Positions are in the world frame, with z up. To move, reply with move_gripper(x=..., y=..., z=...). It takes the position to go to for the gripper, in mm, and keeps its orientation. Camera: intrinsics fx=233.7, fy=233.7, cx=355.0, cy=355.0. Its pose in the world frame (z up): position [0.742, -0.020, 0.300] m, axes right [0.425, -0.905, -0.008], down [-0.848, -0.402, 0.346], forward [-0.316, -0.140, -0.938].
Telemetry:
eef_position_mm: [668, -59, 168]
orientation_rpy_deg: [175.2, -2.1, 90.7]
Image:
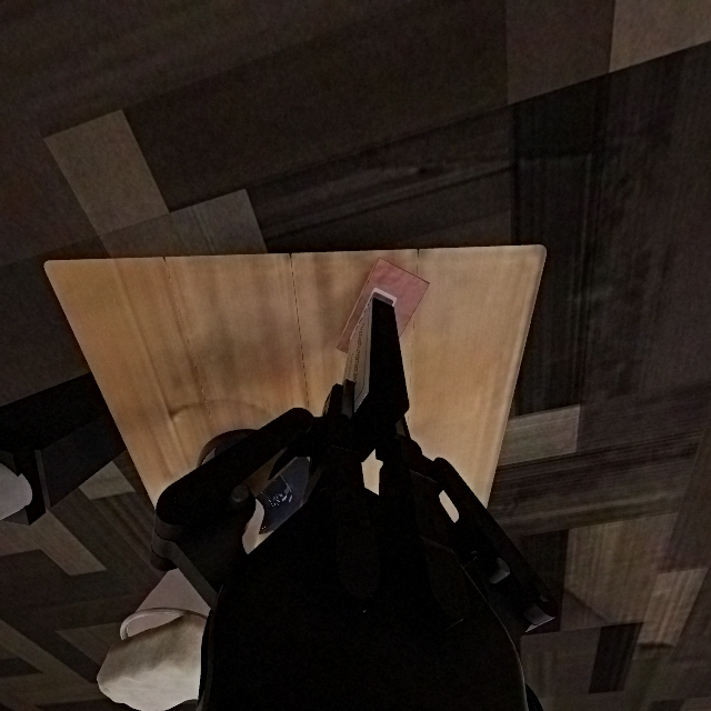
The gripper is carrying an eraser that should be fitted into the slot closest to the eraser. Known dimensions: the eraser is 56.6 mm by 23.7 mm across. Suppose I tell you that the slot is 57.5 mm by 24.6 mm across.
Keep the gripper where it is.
move_gripper(x=668, y=-59, z=168)
